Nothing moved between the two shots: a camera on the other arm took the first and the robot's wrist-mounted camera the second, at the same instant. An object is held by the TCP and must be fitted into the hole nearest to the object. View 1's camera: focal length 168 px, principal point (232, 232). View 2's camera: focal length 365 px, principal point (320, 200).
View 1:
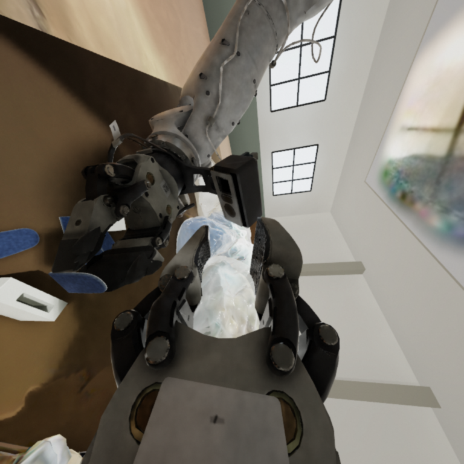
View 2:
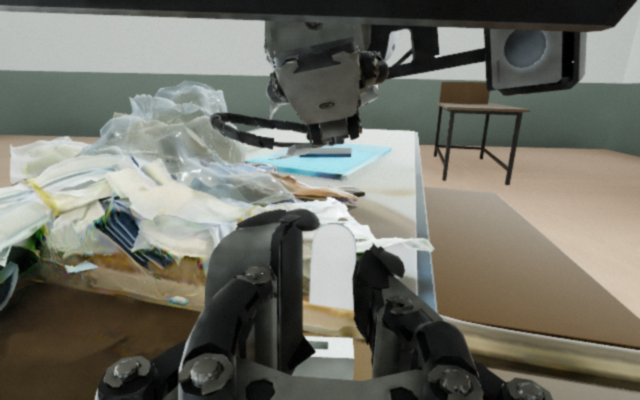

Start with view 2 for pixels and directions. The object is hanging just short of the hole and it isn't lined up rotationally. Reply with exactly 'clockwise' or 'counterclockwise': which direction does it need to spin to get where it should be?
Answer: counterclockwise
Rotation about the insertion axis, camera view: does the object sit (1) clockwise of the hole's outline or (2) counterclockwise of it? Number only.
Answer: 1
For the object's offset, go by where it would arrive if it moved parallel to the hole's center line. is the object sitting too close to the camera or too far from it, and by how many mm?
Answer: too close to the camera, 9.1 mm
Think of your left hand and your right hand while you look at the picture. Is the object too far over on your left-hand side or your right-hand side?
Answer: It's too far over on the right-hand side.
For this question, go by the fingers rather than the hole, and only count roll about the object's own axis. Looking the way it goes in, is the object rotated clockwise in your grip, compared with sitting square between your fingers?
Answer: Yes
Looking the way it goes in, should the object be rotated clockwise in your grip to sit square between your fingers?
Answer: No
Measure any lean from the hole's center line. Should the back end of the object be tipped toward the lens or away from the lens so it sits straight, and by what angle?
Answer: Toward the lens, 3°
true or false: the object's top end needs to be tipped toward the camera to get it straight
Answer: true
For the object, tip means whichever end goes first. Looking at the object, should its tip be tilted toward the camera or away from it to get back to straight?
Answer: away
